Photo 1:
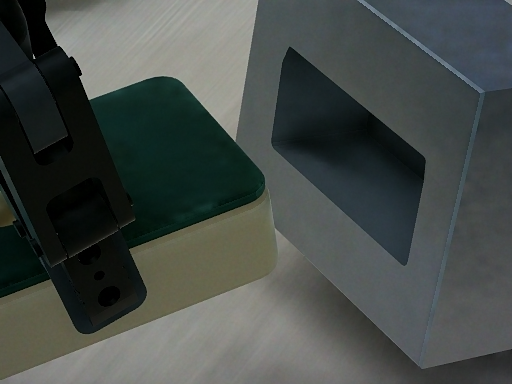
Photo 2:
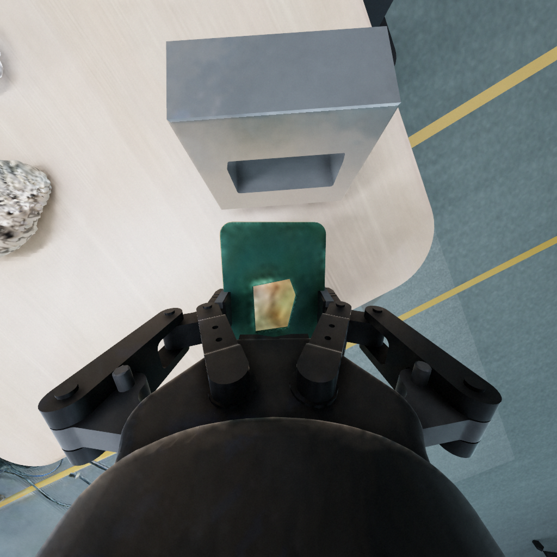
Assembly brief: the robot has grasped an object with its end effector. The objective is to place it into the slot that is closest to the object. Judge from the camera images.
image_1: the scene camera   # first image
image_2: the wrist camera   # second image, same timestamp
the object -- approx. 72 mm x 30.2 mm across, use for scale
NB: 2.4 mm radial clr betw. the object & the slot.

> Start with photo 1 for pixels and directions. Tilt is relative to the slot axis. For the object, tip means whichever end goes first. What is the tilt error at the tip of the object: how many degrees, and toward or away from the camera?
12° toward the camera
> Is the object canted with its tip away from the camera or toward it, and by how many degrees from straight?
Tip toward the camera, 12°
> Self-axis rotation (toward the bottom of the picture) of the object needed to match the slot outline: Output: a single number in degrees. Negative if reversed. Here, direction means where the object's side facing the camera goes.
0
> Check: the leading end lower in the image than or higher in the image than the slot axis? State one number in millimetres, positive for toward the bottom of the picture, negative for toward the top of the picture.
-1
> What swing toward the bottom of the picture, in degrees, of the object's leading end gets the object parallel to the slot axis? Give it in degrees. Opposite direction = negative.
12
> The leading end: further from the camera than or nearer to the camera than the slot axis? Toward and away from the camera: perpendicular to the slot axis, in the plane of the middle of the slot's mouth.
further
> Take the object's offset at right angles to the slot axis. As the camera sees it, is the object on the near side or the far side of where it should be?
the far side
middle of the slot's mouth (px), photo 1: (343, 151)
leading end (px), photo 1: (229, 163)
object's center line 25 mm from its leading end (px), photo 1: (152, 192)
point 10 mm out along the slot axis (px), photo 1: (315, 156)
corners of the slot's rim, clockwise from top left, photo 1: (285, 42), (429, 160), (405, 268), (268, 144)
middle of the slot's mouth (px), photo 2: (285, 175)
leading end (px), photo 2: (272, 222)
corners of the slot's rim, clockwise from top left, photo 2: (224, 161), (347, 152), (332, 186), (236, 193)
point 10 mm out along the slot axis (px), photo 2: (286, 188)
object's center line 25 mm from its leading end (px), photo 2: (273, 257)
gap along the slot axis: 32 mm
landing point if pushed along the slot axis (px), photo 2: (269, 181)
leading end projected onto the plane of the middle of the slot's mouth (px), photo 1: (319, 150)
